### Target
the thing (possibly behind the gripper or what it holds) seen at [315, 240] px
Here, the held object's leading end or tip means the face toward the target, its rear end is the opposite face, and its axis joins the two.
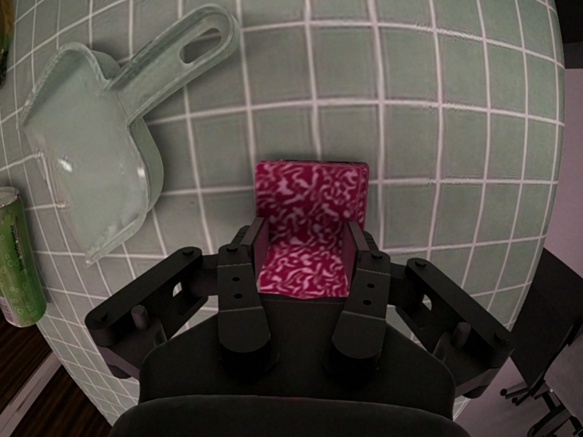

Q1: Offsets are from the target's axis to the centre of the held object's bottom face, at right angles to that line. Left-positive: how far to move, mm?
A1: -5.5 mm
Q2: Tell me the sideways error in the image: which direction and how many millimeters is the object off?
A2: Left, 5.5 mm
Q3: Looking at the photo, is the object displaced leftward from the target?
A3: Yes
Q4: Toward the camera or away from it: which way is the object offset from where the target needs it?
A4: Toward
